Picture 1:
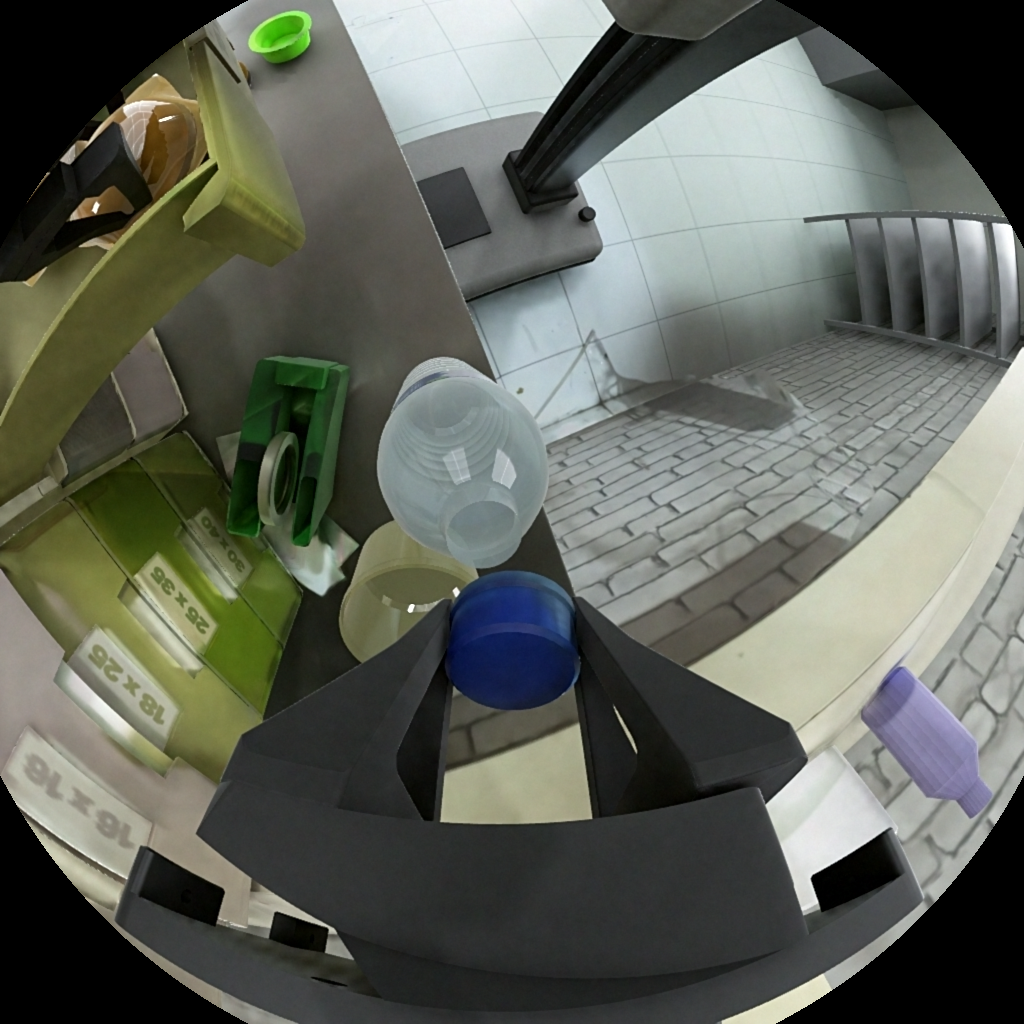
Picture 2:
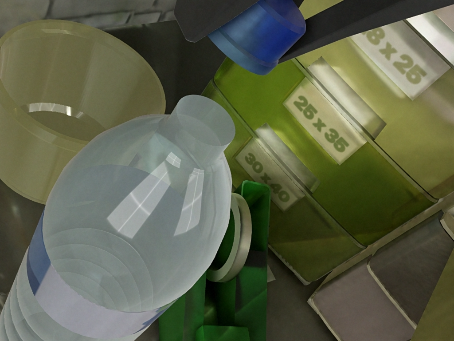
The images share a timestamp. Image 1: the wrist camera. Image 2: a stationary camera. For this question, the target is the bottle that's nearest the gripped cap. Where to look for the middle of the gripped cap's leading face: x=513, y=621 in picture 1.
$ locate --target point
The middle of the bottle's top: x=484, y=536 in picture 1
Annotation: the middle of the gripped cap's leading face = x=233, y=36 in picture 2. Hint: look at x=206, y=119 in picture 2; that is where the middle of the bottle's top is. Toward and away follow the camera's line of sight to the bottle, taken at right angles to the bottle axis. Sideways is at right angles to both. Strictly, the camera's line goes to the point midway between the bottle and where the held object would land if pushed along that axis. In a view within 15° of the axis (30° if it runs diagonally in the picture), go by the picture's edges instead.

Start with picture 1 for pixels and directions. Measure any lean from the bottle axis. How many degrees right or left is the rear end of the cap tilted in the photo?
13° left.

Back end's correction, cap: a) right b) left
a

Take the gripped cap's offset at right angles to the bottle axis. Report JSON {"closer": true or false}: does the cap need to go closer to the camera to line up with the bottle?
{"closer": true}

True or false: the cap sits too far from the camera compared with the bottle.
True
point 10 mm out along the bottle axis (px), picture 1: x=489, y=551
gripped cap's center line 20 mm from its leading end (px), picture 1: x=512, y=675
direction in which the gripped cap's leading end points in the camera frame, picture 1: [0.01, -0.45, 0.89]
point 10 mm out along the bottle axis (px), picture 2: x=218, y=102
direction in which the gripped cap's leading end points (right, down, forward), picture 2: [-0.63, 0.57, 0.52]
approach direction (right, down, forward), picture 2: [-0.48, 0.57, 0.67]
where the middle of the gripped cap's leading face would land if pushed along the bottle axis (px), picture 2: x=193, y=100
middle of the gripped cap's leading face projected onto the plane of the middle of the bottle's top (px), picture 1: x=492, y=559
